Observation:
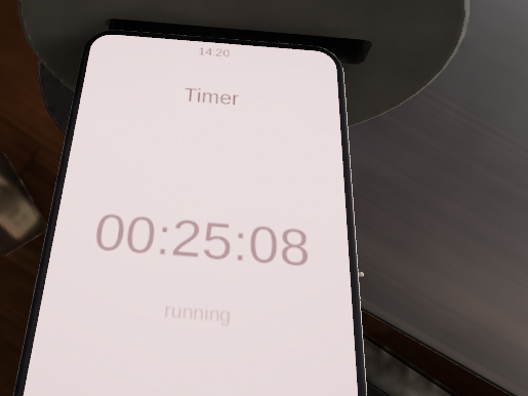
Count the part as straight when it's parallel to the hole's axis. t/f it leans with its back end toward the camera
true
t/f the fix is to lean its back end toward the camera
false
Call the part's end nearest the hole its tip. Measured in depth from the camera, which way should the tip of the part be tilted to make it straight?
Toward the camera
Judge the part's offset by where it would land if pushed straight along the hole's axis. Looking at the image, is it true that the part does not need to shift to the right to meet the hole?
No
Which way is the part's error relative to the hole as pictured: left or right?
Left
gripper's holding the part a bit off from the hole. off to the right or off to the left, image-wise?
to the left
